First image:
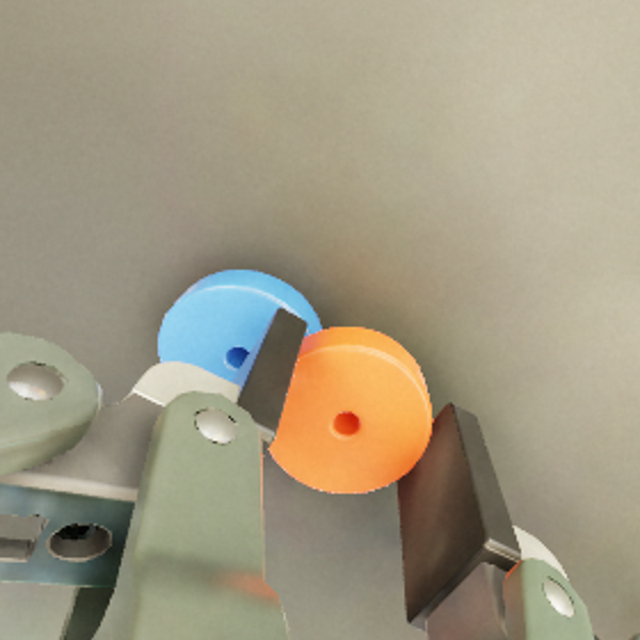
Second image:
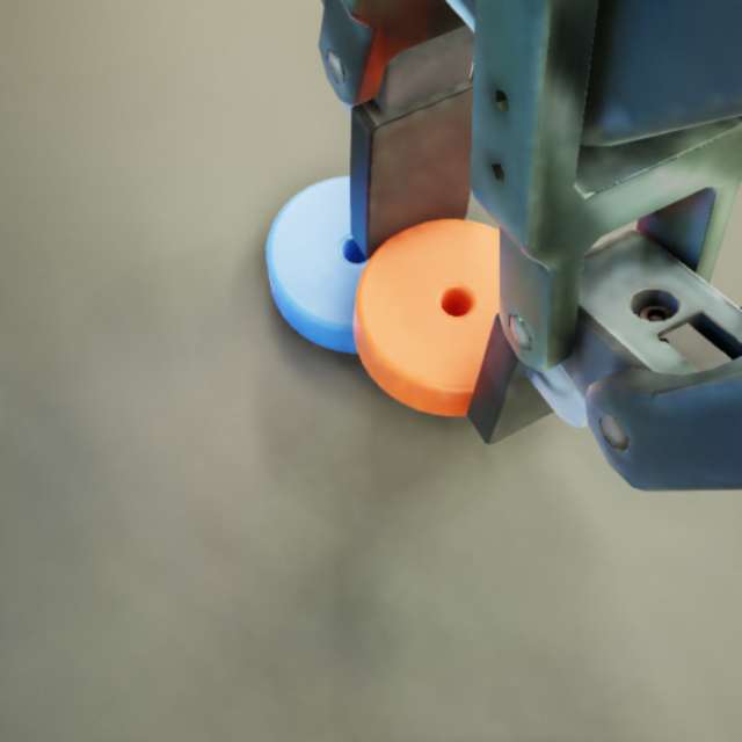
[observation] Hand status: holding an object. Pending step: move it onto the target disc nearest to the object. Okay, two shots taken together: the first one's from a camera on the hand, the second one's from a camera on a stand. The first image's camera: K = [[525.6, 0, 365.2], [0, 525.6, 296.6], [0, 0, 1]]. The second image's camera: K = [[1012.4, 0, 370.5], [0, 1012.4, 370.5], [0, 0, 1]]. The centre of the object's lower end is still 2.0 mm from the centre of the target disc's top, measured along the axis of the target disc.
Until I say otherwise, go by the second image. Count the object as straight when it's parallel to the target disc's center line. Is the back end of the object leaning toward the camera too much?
No
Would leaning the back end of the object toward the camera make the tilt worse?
No
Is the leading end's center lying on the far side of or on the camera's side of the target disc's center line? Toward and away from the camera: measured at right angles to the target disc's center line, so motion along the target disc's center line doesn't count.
Camera's side
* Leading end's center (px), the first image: [347, 398]
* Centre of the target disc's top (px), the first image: [238, 359]
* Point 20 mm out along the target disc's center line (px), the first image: [211, 416]
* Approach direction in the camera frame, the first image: [0.02, -0.40, 0.91]
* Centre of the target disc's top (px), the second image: [356, 249]
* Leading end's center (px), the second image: [448, 330]
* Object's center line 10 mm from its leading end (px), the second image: [455, 302]
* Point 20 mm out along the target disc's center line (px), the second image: [356, 187]
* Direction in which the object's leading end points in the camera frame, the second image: [-0.06, 0.46, 0.89]
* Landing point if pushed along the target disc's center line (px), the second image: [447, 336]
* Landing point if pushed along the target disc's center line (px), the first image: [348, 393]
